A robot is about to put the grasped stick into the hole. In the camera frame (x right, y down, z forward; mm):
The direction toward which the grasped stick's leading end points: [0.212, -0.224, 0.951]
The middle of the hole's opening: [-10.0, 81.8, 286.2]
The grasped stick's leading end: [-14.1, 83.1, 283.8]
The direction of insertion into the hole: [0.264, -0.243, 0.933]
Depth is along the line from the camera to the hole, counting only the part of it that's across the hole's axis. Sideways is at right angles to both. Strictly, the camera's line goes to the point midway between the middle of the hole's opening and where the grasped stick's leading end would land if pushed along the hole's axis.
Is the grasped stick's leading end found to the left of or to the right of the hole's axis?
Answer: Left
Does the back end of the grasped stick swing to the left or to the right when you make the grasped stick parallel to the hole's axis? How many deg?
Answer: 2.1 degrees left
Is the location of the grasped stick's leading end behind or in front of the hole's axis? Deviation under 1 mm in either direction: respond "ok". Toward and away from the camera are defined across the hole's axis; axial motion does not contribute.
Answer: Behind
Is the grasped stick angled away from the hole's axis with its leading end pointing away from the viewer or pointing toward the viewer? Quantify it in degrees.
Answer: 2.6 degrees away
